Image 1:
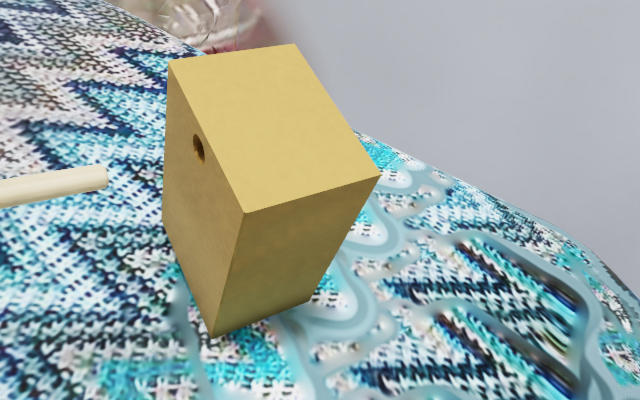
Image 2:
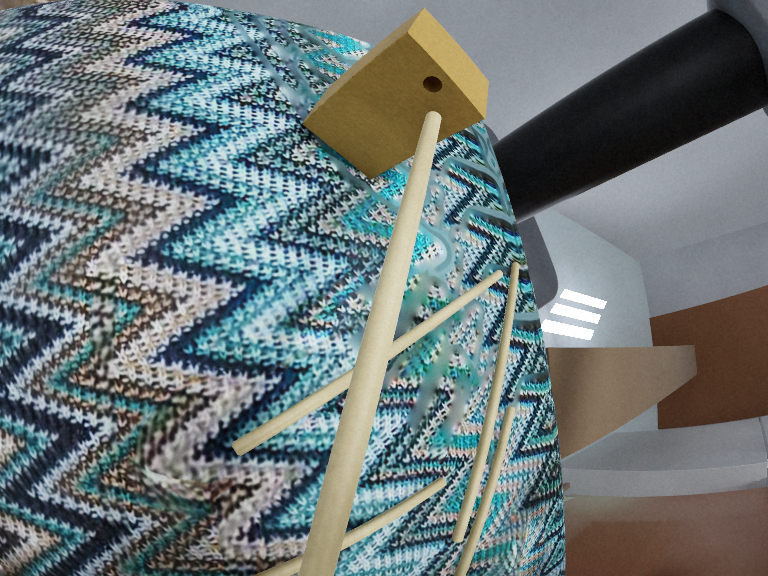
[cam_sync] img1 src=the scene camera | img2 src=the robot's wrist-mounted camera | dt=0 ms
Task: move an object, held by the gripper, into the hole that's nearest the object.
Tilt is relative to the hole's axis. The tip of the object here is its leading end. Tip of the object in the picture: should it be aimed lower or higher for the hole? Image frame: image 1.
higher

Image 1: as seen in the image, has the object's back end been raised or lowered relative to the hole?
it's been raised.

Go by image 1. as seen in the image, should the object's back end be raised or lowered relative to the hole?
it should be lowered.

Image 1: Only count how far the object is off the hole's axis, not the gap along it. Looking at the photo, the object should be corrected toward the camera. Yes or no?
No

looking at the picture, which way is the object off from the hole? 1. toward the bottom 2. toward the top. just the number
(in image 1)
1

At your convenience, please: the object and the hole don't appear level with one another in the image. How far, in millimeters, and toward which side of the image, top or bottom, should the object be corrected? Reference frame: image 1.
Toward the top, 1.3 mm

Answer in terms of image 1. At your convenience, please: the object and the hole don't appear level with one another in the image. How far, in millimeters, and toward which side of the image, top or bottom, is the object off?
Toward the bottom, 1.3 mm
